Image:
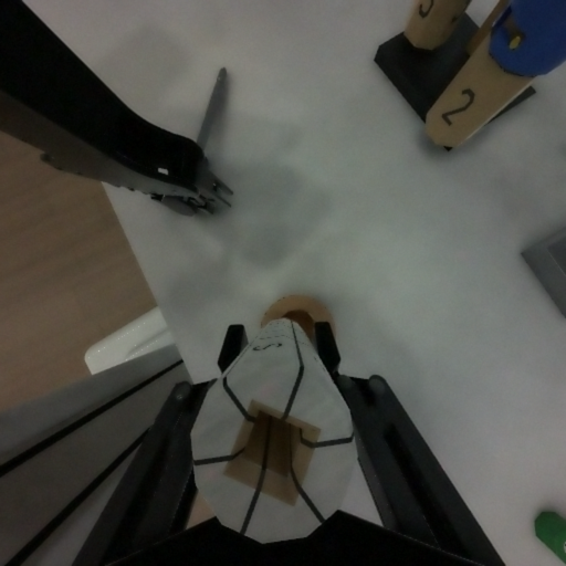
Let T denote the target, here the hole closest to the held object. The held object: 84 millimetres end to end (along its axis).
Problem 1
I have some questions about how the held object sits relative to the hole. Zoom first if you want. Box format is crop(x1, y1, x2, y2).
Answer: crop(180, 240, 380, 440)
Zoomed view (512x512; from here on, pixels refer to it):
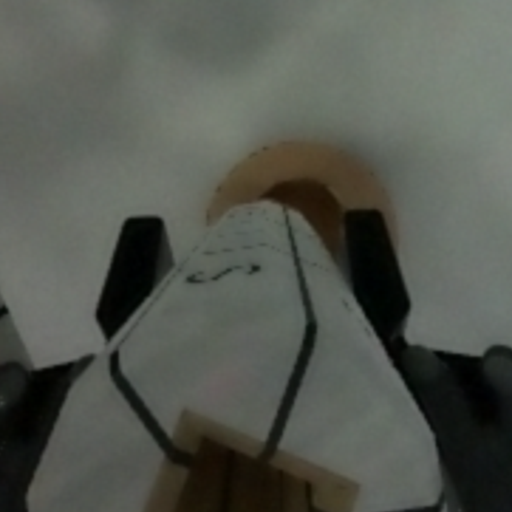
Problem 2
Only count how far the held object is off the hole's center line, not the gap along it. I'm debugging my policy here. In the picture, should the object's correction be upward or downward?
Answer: Upward
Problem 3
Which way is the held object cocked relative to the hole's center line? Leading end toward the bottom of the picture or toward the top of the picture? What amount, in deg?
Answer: 0°
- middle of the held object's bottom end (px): (261, 258)
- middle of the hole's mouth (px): (301, 238)
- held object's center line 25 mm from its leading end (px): (259, 288)
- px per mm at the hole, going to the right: 3.5
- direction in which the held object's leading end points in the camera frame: [0.02, 0.09, 1.00]
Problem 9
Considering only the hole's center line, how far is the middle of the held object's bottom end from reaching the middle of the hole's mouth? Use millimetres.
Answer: Hard to tell when looking along the axis: probably 9 to 24 mm. A side view would settle it.
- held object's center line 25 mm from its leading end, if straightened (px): (261, 287)
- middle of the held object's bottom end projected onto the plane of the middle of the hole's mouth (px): (261, 247)
